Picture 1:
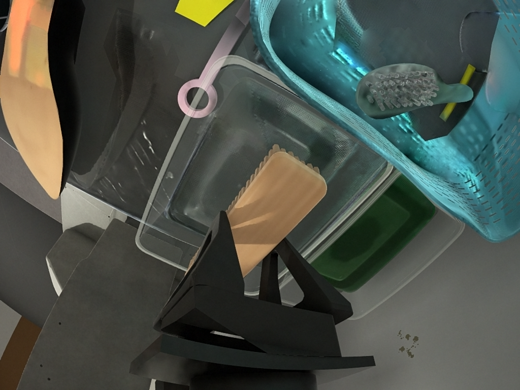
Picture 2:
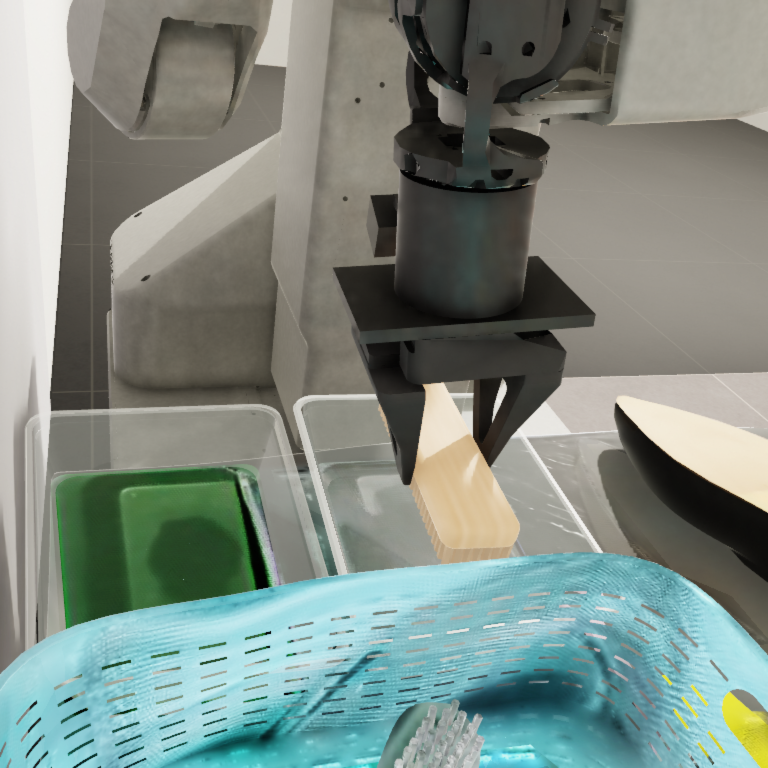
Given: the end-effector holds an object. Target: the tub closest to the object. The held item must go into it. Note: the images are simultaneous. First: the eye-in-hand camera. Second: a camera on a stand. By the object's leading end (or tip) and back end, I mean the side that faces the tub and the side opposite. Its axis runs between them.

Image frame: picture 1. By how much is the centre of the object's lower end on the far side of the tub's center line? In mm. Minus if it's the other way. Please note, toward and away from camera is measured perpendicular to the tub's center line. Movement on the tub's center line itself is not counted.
7

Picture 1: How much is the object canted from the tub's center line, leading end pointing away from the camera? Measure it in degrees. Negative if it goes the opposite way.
1

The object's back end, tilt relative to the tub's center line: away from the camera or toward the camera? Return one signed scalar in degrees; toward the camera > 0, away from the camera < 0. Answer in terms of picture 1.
1
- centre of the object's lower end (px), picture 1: (243, 223)
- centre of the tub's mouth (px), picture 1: (244, 213)
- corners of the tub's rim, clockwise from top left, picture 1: (228, 46), (395, 164), (253, 297), (135, 245)
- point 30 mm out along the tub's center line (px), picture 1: (239, 243)
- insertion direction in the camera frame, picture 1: [0.04, -0.57, 0.82]
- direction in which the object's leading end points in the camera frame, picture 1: [0.05, -0.55, 0.83]
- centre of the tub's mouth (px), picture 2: (444, 489)
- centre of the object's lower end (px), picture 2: (435, 478)
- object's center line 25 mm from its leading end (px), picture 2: (445, 440)
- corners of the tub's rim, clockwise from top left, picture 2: (296, 395), (495, 395), (639, 613), (365, 638)
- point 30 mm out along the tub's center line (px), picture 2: (455, 442)
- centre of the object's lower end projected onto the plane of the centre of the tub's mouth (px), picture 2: (434, 482)
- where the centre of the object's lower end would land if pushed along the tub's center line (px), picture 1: (244, 220)

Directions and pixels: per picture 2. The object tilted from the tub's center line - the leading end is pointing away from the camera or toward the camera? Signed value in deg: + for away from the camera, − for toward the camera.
0
